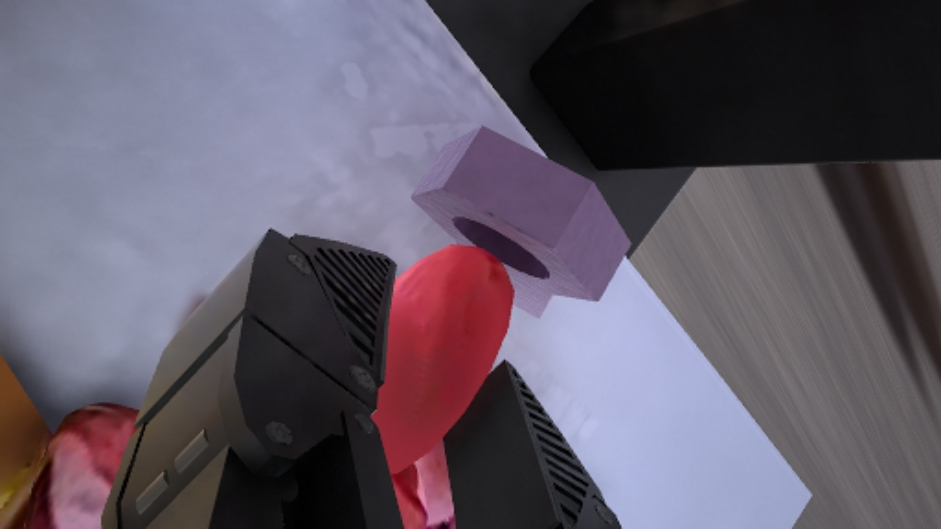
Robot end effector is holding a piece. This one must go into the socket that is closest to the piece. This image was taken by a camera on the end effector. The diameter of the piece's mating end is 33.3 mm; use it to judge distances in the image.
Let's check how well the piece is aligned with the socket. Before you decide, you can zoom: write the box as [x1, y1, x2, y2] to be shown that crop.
[260, 150, 570, 460]
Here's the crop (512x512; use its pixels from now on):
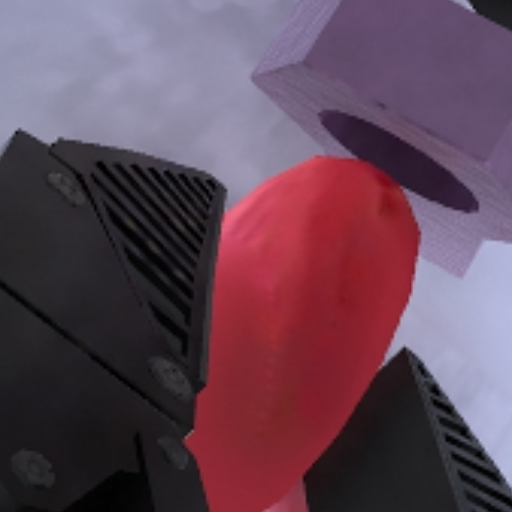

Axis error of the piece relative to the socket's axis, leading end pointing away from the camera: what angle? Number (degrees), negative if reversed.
+3

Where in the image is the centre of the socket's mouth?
[397, 162]

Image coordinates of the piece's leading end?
[382, 177]

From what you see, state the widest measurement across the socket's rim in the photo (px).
186

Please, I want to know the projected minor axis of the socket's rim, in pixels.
40

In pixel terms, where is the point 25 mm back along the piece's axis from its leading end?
[296, 292]

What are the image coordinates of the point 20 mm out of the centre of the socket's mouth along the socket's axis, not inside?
[342, 254]

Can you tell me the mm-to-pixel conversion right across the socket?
5.4

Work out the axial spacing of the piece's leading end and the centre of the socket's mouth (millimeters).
5.8

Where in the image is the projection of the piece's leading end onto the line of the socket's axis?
[381, 188]

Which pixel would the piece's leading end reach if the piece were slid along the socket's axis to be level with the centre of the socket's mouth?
[399, 149]
